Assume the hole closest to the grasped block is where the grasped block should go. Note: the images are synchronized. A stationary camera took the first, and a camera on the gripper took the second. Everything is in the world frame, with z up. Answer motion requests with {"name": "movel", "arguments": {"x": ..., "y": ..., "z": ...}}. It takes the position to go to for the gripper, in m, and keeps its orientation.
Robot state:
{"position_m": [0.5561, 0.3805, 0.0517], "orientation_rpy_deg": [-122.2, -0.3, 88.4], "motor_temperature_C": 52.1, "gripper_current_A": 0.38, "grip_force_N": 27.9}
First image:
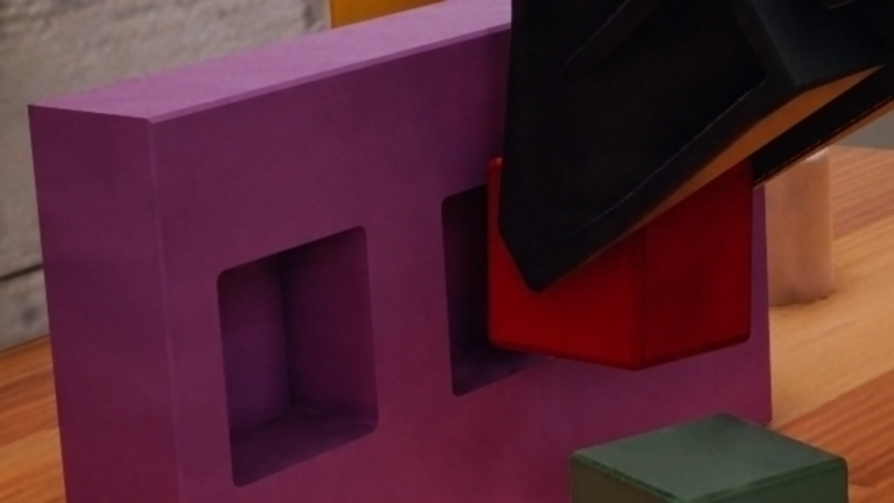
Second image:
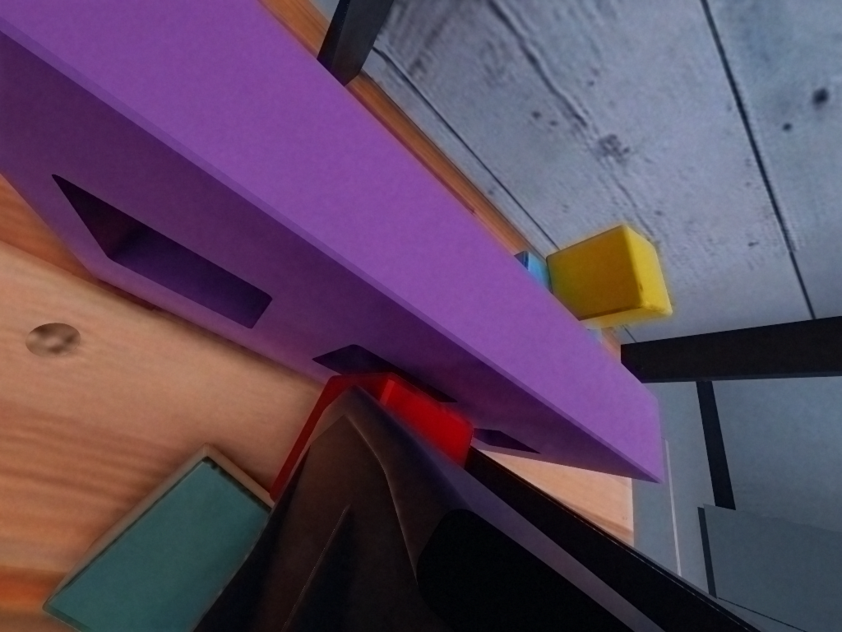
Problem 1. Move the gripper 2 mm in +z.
{"name": "movel", "arguments": {"x": 0.5561, "y": 0.3805, "z": 0.0537}}
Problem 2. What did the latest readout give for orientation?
[-122.2, -0.3, 88.4]
